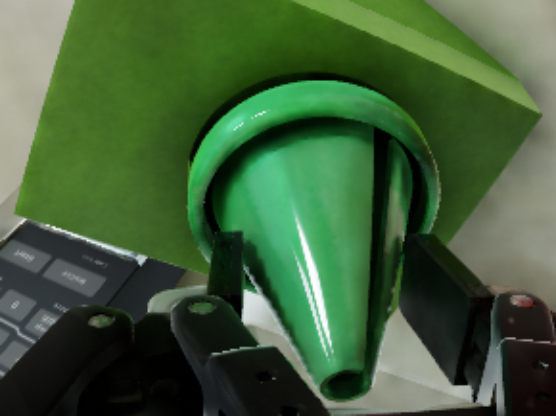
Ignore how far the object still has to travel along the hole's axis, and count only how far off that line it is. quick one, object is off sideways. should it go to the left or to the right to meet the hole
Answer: to the left
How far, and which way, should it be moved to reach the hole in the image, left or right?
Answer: 1.1 mm left
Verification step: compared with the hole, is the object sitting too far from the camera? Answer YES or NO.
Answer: NO
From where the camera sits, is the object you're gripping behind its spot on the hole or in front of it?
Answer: In front
